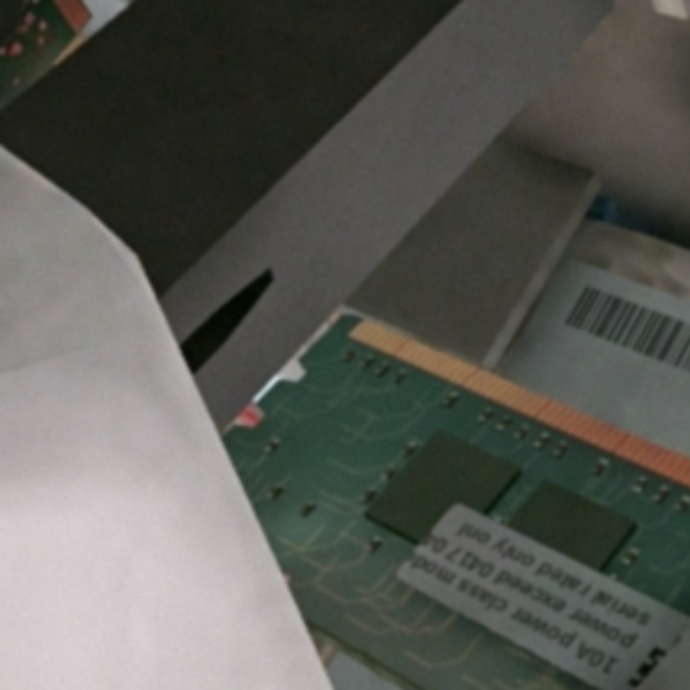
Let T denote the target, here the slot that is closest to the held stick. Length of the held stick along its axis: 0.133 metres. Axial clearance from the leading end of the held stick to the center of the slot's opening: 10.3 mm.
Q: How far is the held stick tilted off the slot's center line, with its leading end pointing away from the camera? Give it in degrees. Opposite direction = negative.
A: 4
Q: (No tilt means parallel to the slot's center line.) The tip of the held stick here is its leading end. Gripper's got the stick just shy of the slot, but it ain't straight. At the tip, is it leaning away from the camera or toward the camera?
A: Away
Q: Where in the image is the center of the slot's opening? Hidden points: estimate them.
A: [172, 374]
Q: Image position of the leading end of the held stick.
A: [247, 415]
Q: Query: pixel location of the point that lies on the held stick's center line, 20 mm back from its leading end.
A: [404, 495]
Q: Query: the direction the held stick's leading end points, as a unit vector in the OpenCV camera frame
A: [-0.76, -0.30, 0.57]
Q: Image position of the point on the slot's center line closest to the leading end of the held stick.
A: [249, 411]
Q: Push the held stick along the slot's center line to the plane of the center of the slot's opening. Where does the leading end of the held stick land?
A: [170, 378]
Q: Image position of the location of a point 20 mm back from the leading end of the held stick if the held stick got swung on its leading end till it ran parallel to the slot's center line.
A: [412, 495]
